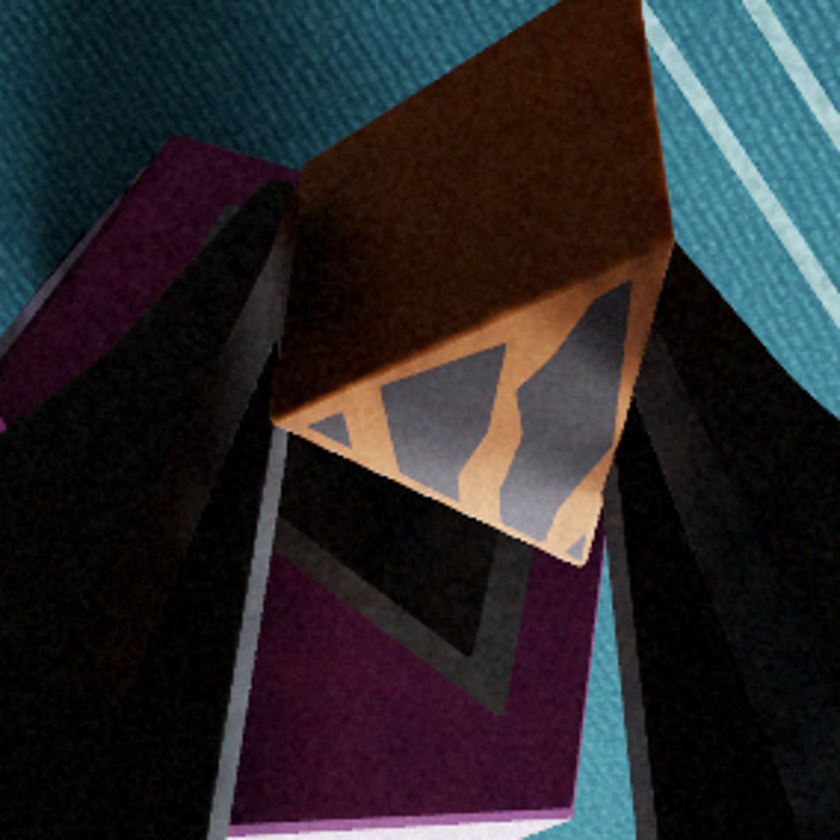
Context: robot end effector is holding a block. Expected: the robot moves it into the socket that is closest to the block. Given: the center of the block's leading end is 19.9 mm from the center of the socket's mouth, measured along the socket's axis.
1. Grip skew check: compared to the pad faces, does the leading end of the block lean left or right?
left
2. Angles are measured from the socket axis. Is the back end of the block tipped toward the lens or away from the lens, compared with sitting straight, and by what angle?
Away from the lens, 2°
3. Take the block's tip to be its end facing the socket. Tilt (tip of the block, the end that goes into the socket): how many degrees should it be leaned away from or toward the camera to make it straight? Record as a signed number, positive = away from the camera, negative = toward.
2°
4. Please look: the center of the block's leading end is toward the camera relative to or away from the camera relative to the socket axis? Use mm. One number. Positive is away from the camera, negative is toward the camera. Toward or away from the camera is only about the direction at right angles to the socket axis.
-4.1
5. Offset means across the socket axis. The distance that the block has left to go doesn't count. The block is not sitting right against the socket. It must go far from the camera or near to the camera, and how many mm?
Far from the camera, by 4.1 mm.
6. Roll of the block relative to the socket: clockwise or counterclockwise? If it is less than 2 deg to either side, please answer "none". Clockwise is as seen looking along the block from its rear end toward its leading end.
counterclockwise
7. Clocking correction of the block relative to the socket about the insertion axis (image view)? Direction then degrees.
CW 20 deg
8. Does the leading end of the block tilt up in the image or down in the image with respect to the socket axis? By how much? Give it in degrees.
up, 10 deg
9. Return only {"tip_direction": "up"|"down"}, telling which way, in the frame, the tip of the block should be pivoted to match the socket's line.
{"tip_direction": "down"}
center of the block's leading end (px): (438, 365)
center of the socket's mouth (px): (353, 435)
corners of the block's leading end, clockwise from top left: (299, 162), (564, 324), (578, 569), (263, 423)
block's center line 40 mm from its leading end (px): (788, 214)
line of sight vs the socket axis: 44 deg
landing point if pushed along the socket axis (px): (329, 448)
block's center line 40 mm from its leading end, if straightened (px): (730, 142)
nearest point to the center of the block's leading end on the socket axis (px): (461, 353)
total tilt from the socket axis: 11 deg
